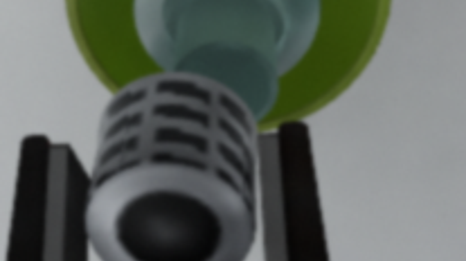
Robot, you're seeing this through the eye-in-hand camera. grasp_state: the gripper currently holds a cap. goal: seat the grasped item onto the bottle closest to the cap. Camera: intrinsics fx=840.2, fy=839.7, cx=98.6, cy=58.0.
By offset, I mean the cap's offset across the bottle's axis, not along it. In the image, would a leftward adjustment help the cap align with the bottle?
No
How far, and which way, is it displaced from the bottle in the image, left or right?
7.9 mm left
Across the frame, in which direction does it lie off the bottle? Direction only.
left
